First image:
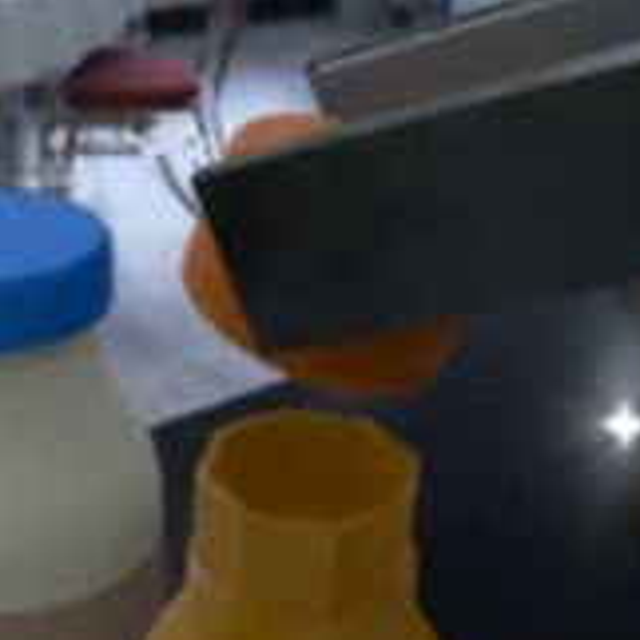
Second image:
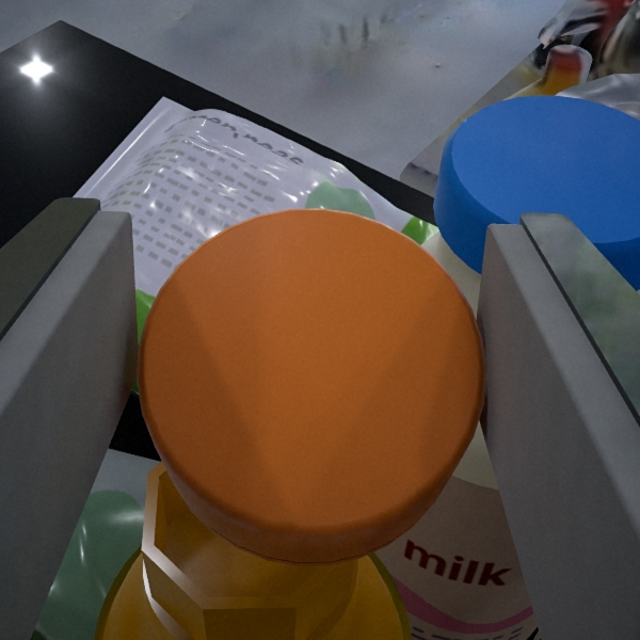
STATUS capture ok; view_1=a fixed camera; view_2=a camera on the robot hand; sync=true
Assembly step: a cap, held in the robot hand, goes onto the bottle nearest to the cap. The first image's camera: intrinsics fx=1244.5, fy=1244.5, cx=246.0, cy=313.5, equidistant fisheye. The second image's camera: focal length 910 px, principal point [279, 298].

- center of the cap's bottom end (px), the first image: [311, 310]
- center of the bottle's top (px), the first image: [309, 465]
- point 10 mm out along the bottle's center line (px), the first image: [314, 391]
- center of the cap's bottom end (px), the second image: [308, 412]
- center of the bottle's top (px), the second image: [249, 508]
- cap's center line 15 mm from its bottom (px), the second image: [310, 366]
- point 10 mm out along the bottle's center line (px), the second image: [247, 462]
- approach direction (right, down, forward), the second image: [-0.01, 0.68, 0.73]
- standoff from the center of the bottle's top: 17 mm
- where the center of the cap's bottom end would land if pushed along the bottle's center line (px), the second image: [303, 493]
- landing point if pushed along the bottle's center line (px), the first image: [304, 434]
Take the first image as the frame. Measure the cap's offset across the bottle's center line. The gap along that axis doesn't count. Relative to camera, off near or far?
Far
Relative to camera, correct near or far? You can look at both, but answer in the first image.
Near
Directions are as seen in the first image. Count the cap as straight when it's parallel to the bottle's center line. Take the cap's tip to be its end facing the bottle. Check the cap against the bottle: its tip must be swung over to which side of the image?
Right
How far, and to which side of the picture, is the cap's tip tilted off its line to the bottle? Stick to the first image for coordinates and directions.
19° to the left
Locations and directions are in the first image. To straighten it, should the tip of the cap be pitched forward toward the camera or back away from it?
The tip should be pitched forward toward the camera.
